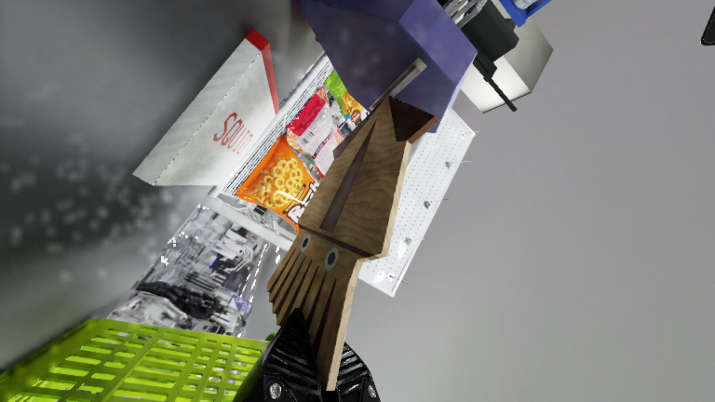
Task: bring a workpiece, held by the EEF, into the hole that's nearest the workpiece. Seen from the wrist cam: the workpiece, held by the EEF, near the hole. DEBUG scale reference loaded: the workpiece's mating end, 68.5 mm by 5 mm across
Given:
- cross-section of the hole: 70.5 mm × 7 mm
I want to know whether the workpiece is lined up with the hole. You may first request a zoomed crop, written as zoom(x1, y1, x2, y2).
zoom(130, 0, 530, 400)
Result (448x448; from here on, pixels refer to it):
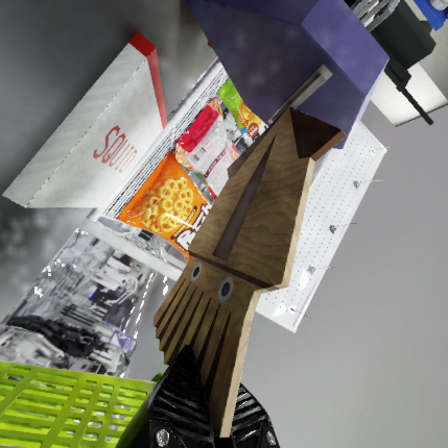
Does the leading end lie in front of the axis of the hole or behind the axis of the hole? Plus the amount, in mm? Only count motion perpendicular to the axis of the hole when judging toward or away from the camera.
5 mm behind
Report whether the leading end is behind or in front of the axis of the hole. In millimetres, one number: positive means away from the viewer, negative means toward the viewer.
5
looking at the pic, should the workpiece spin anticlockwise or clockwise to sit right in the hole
anticlockwise
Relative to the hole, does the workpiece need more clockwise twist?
No.
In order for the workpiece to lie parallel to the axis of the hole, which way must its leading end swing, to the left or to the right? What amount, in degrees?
8° right
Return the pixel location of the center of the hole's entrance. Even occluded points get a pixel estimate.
(293, 102)
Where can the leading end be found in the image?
(291, 108)
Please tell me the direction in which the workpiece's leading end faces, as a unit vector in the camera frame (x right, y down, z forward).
[0.39, -0.89, 0.21]
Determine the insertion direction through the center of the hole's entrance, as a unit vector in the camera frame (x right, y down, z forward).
[0.53, -0.83, 0.20]
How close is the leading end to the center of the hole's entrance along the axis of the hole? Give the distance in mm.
1 mm
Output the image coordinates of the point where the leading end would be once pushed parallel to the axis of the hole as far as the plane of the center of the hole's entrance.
(291, 107)
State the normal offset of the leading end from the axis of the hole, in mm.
5
